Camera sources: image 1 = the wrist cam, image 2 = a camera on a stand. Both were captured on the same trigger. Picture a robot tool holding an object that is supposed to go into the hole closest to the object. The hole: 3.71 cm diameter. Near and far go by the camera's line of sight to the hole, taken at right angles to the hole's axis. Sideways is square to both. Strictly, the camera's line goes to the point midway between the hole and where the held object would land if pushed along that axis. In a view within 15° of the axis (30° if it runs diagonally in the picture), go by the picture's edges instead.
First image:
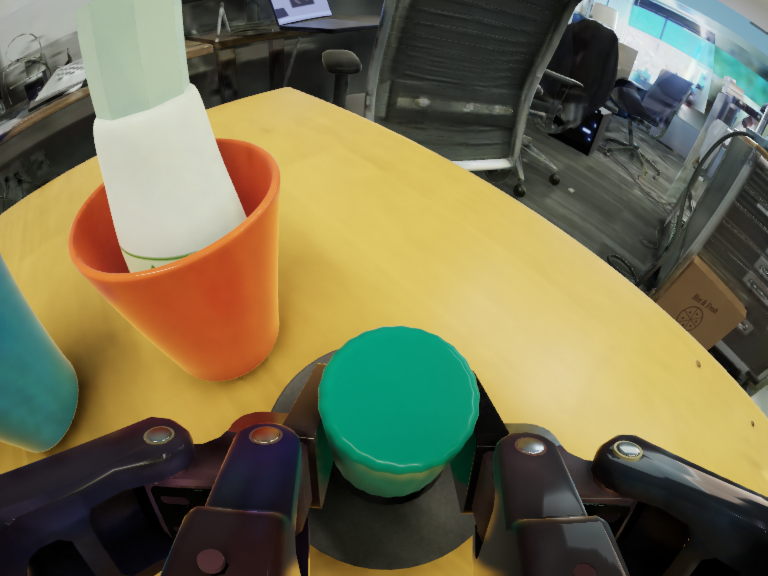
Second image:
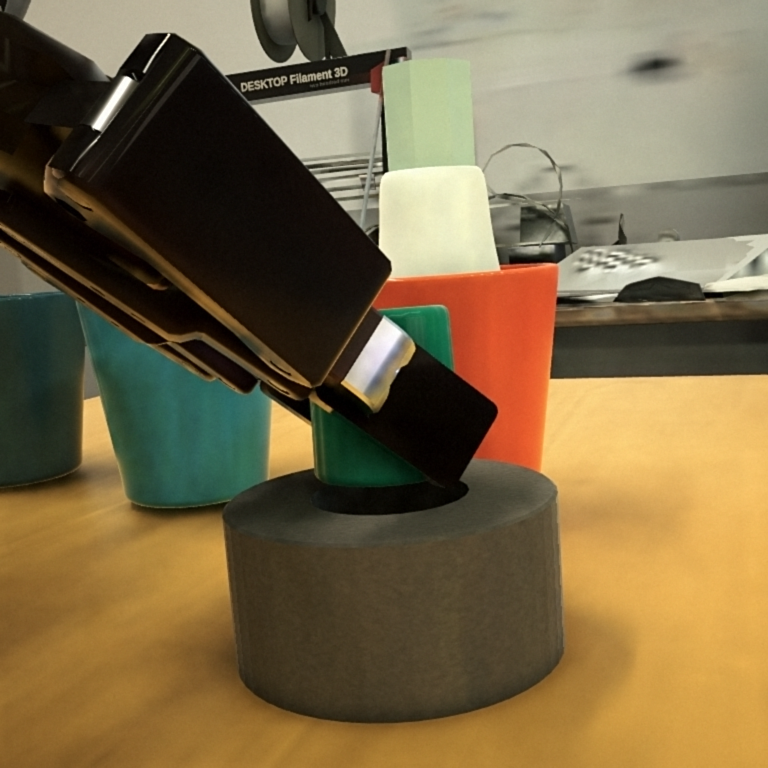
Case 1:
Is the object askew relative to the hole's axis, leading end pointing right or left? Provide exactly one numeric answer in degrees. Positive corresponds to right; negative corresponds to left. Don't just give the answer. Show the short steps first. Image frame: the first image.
Leading end at (389, 441)
30 mm back along its center line: (397, 405)
If it were straight, that would be at (405, 407)
The difference has a component of 7.7 px left
At about 4.57 px/mm, that's 7.7 / 4.57 = 1.7 mm
Its rear end leans asin(1.7 / 30) = 3° that way, so its leading end points right
Answer: +3
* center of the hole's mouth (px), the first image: (388, 446)
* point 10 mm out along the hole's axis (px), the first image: (392, 438)
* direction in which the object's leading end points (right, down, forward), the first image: [-0.04, 0.66, 0.75]
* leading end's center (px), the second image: (389, 473)
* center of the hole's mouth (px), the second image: (389, 492)
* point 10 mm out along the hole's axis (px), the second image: (386, 451)
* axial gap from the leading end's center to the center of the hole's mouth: 4.5 mm
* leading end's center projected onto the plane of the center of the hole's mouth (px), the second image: (390, 492)
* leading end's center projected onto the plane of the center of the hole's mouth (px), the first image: (387, 445)
